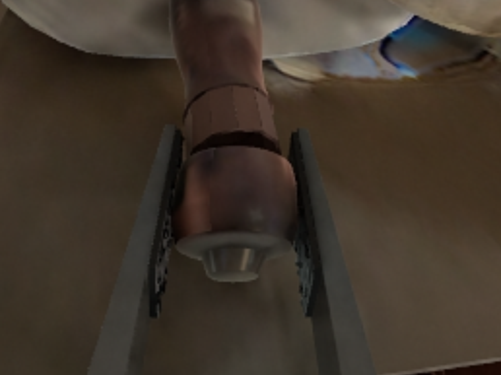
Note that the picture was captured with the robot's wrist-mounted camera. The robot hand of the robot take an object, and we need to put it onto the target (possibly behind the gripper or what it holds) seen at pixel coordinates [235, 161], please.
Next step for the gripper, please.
Swing the object's rear end 10° to the right and 12° toward the viewer, pivoting on its leading end. Shift the object 2.3 mm away from the viewer. Then slide it straight on.
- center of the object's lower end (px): (236, 171)
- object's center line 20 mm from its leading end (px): (234, 236)
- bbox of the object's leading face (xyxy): [179, 145, 292, 192]
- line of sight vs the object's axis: 68°
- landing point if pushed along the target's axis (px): (234, 157)
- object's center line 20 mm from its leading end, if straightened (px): (244, 229)
